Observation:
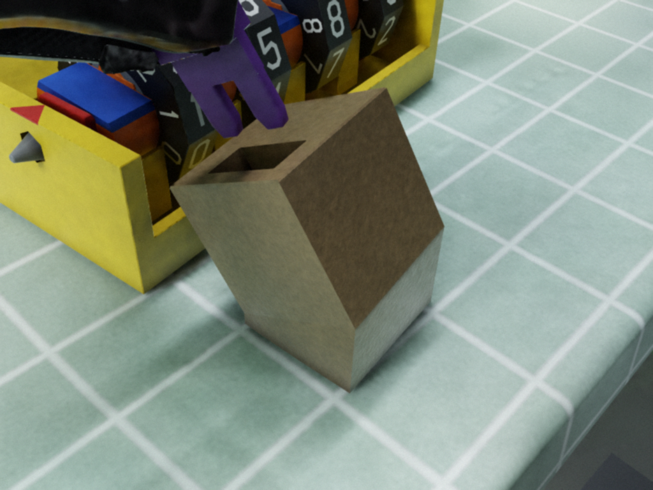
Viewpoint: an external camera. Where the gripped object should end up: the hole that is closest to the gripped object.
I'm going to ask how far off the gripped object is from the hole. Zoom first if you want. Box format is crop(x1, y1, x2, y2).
crop(180, 0, 390, 210)
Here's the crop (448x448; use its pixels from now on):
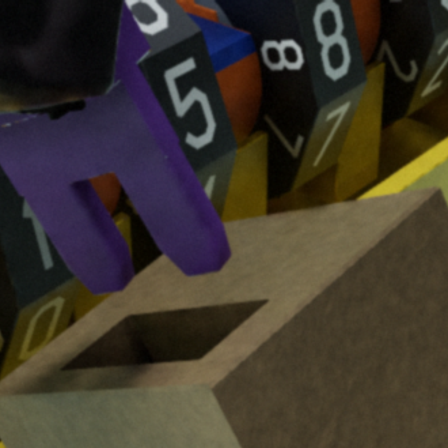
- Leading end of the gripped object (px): [162, 278]
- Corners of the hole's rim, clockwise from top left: [58, 370], [127, 315], [271, 298], [199, 359]
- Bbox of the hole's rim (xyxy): [58, 298, 271, 370]
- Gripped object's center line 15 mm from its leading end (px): [103, 180]
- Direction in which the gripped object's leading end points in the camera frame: [0.44, 0.74, 0.51]
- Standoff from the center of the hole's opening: 5 mm
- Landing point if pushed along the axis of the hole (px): [179, 312]
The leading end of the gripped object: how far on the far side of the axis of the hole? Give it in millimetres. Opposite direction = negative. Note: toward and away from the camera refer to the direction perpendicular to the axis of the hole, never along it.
5
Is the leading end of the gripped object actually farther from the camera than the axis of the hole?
Yes
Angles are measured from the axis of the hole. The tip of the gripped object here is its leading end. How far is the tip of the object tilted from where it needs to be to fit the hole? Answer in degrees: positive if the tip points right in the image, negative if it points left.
+3°
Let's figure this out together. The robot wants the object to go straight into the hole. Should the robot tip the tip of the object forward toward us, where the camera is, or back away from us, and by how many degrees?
Forward toward us, 5 degrees.
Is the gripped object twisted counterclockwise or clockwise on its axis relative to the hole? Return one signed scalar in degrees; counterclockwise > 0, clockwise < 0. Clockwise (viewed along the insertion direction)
9
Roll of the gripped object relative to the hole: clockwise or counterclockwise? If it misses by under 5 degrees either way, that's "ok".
Counterclockwise
